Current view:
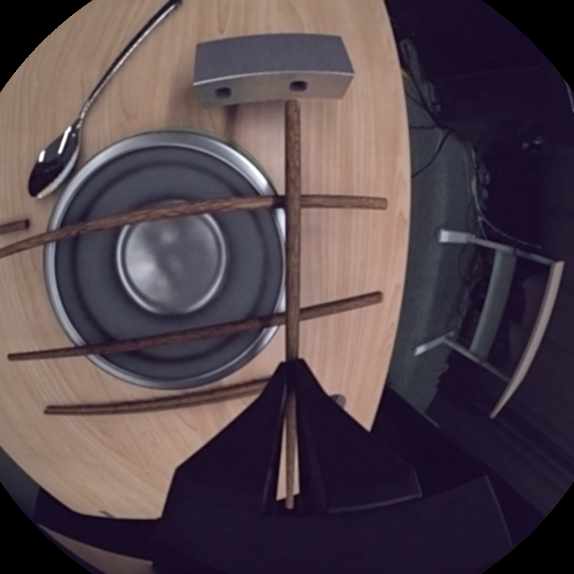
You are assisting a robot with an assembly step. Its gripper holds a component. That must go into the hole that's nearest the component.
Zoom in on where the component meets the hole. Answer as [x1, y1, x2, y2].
[230, 70, 330, 170]
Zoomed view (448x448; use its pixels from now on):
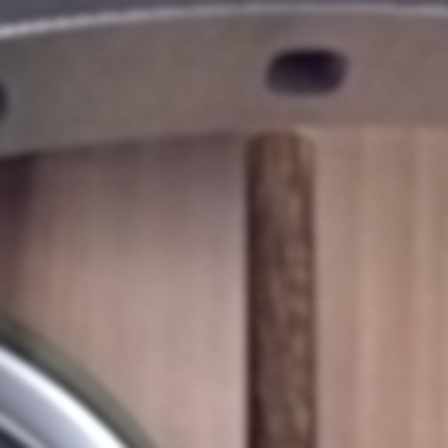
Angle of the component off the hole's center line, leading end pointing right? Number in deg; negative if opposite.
7
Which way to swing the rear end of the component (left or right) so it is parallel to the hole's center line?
right
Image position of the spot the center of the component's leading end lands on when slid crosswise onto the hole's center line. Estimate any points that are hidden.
(321, 148)
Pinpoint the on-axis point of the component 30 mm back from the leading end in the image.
(280, 379)
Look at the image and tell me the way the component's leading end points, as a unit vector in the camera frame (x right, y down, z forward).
[0.00, -0.99, -0.13]
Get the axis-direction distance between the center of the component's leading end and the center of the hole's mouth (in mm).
11.8 mm
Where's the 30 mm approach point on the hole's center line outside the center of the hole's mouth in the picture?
(345, 281)
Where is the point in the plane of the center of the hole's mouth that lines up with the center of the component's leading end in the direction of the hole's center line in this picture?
(265, 71)
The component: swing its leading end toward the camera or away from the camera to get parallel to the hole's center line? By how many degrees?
toward, 1°
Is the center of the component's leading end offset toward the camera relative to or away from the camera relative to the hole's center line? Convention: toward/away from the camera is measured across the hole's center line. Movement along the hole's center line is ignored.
toward
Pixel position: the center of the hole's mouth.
(306, 72)
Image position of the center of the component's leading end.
(279, 146)
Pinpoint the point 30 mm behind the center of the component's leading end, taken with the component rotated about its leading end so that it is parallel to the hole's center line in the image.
(317, 379)
